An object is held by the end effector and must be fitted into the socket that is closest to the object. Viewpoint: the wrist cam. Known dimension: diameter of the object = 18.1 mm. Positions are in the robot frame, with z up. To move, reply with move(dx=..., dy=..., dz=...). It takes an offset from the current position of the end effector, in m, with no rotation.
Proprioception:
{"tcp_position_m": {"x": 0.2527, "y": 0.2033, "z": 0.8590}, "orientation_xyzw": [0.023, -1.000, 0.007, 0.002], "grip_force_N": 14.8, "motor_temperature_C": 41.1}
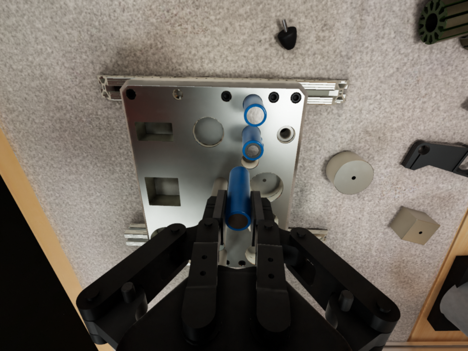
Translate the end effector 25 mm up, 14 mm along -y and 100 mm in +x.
move(dx=0.1000, dy=-0.0140, dz=0.0250)
